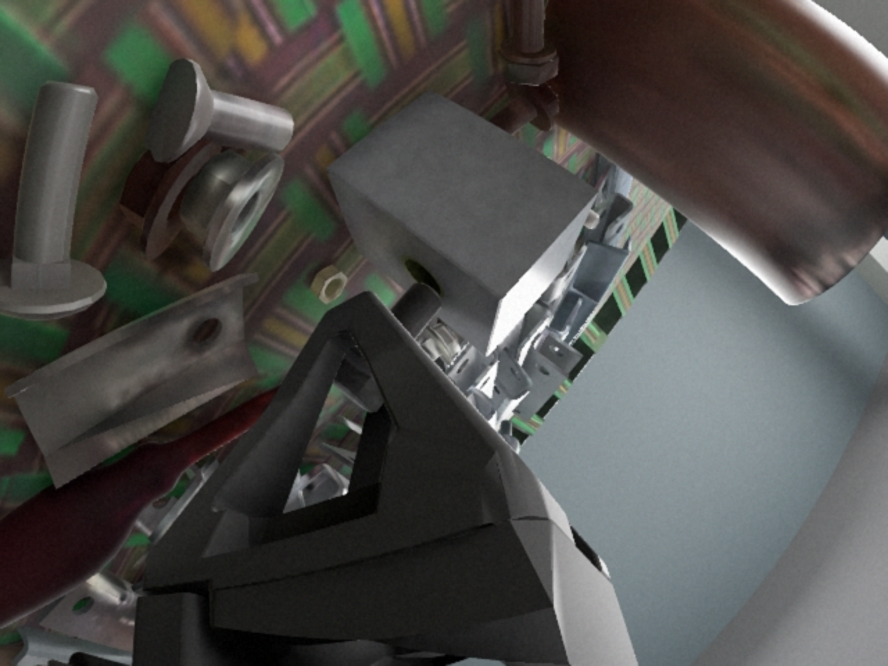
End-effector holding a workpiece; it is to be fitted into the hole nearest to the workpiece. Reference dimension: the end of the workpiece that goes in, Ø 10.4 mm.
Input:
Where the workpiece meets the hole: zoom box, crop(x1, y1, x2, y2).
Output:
crop(320, 230, 520, 430)
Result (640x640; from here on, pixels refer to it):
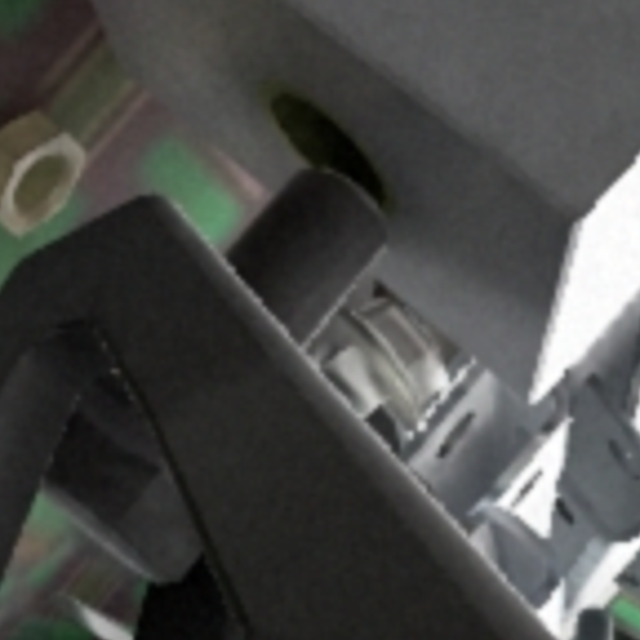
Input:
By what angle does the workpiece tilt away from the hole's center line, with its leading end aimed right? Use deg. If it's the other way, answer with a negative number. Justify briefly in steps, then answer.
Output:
Leading end at [348, 199]
30 mm back along its center line: [129, 467]
If it were straight, that would be at [106, 450]
The difference has a component of 27.2 px right
At about 12.15 px/mm, that's 27.2 / 12.15 = 2.2 mm
Its rear end leans asin(2.2 / 30) = 4° that way, so its leading end points left
=> -4
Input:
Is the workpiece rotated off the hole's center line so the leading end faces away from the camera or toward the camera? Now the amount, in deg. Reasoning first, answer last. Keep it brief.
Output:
If it were straight, the workpiece would be seen about 74° from end-on
It's seen about 70° from end-on
Its rear end leans 74 - 70 = 4° toward the camera, so its leading end points away from the camera
=> 4° away
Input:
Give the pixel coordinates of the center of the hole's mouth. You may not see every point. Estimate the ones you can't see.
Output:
[326, 149]
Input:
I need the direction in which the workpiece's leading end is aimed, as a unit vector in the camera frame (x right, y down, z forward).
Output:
[0.59, -0.75, 0.30]
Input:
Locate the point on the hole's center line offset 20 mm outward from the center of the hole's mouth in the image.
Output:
[167, 311]
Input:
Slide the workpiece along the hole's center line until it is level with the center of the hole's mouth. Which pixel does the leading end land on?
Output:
[363, 183]
